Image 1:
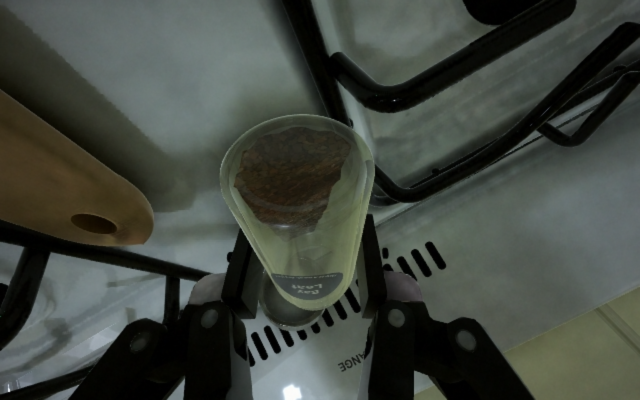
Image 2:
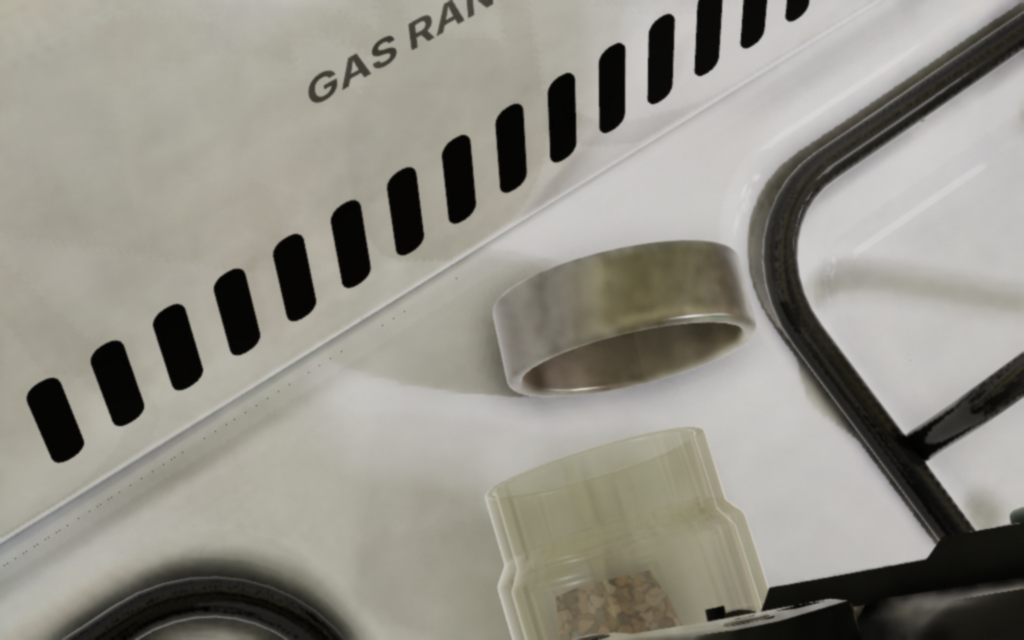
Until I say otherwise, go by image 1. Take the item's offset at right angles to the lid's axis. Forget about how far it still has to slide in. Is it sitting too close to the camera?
No
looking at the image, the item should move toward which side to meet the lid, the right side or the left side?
the left side
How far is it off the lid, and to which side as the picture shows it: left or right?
11.7 mm to the right
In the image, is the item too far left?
No
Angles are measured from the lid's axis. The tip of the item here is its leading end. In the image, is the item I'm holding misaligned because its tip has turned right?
Yes
